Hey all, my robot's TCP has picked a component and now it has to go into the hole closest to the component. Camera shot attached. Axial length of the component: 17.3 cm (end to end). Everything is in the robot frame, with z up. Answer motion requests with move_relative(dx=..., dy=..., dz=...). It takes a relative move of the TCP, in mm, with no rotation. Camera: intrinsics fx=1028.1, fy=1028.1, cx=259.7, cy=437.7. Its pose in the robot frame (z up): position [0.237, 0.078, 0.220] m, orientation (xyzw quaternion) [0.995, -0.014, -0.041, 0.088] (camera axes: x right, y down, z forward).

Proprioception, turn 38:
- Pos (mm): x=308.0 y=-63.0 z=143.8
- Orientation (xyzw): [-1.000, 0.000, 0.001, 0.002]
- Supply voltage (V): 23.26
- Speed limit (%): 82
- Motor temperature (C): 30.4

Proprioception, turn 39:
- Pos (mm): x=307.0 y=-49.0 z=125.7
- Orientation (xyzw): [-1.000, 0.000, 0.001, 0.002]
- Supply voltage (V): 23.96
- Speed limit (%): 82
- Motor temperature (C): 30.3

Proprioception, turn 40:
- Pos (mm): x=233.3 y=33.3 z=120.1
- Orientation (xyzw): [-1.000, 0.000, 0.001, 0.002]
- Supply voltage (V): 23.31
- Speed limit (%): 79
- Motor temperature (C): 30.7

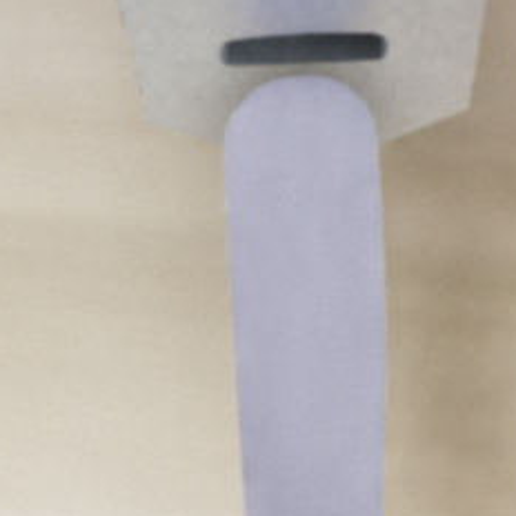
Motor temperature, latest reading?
30.7 C
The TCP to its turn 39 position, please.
move_relative(dx=73.7, dy=-82.3, dz=5.6)
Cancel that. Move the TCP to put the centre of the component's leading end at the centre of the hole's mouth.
move_relative(dx=0.3, dy=3.8, dz=0.5)
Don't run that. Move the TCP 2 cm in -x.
move_relative(dx=-20.0, dy=0.0, dz=0.0)
